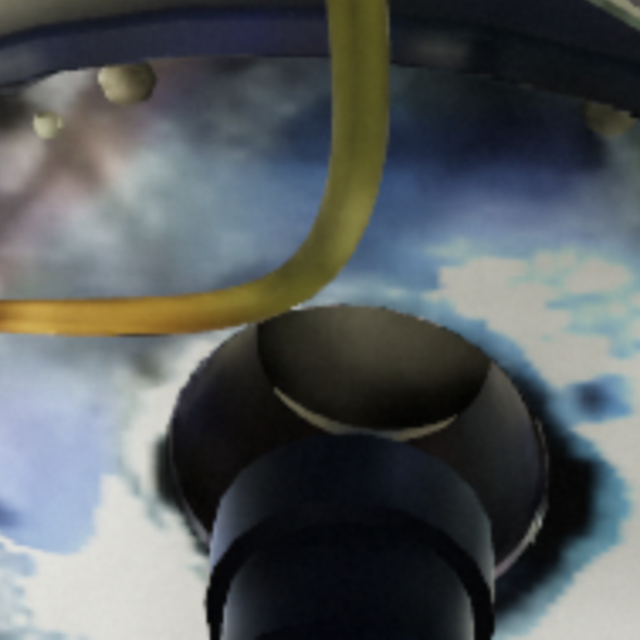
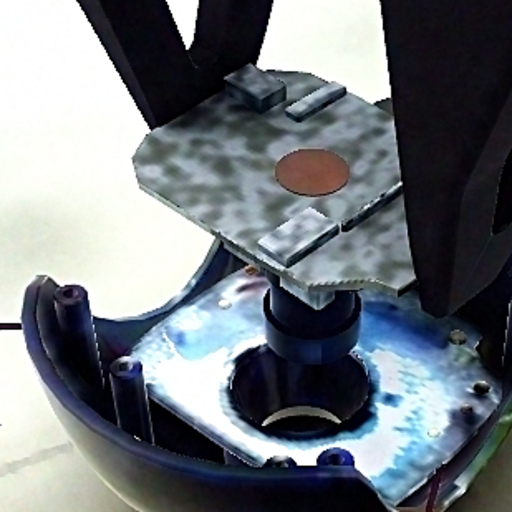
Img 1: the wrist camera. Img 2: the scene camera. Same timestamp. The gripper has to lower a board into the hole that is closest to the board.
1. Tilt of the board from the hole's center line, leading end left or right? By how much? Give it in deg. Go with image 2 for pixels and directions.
1° left
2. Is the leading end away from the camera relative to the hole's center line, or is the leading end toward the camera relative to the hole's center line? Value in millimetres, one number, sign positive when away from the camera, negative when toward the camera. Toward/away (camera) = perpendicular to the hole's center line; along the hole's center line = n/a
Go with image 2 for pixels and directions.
1
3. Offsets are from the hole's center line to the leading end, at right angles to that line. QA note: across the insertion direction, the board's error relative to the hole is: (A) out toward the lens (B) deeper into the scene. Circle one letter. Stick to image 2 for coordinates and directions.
B
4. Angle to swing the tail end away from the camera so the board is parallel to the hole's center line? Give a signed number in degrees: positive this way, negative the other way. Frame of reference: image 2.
4
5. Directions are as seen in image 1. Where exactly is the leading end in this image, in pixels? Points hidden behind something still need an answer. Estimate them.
(352, 538)
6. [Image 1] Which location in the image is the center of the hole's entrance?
(355, 468)
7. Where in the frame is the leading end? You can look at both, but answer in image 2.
(312, 331)
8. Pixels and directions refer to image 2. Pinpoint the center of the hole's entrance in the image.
(300, 381)
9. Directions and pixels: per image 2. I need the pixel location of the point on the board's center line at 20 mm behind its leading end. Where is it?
(312, 241)
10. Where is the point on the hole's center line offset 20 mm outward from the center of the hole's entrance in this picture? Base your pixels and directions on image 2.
(297, 291)
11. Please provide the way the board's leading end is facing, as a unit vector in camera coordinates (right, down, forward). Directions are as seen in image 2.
[-0.04, 0.68, 0.74]
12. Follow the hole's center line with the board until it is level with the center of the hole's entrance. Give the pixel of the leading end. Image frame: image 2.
(312, 375)
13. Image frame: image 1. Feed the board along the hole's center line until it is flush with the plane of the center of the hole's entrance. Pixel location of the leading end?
(366, 435)
